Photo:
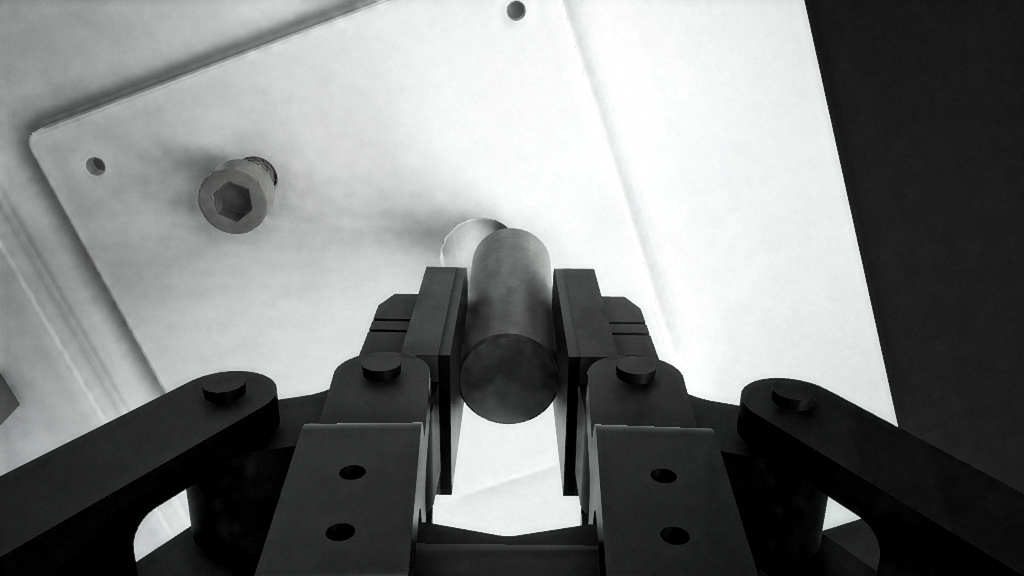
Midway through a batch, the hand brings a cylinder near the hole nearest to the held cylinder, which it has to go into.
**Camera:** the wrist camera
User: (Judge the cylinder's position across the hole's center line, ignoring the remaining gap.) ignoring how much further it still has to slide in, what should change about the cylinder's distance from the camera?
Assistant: make it farther

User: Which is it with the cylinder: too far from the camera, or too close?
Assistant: Too close to the camera, 1.4 mm.

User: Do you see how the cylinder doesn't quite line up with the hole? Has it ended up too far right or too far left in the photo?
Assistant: It's ended up too far right.

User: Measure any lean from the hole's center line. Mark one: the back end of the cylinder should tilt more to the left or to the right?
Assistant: right

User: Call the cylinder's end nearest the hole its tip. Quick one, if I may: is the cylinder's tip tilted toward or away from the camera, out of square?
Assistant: Toward

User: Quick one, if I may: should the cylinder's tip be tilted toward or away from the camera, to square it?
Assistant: Away
